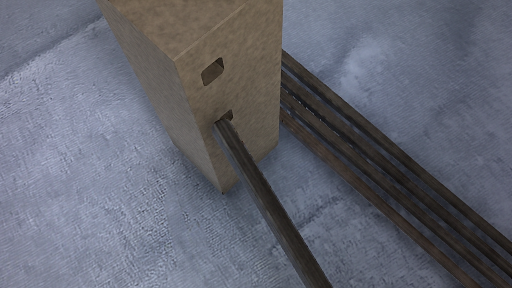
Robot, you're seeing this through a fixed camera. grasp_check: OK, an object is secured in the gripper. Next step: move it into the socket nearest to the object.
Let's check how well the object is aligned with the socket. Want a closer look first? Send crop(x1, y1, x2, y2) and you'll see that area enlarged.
crop(170, 50, 290, 170)
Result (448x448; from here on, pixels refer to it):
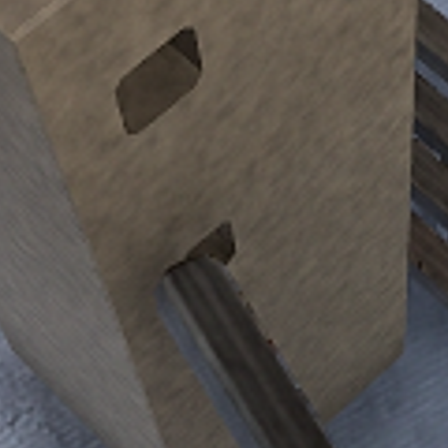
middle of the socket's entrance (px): (202,263)
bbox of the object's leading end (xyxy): [146, 241, 210, 292]
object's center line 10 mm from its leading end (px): (234,360)
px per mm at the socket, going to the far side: 4.1
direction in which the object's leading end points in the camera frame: [-0.52, -0.84, 0.16]
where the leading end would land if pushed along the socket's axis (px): (155,245)
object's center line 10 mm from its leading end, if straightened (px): (253,339)

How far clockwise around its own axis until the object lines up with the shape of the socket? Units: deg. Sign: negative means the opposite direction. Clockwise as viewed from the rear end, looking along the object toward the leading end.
-10

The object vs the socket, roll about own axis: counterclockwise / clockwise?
clockwise

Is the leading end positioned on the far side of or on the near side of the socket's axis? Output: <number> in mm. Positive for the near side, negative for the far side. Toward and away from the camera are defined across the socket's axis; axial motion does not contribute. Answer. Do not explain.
10.5

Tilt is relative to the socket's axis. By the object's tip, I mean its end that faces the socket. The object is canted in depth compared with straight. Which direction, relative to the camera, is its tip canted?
Toward the camera

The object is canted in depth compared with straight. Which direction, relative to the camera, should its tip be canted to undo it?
Away from the camera

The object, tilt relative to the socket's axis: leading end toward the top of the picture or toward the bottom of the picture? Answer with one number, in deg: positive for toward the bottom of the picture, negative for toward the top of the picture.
-15

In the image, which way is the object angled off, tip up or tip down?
Tip up
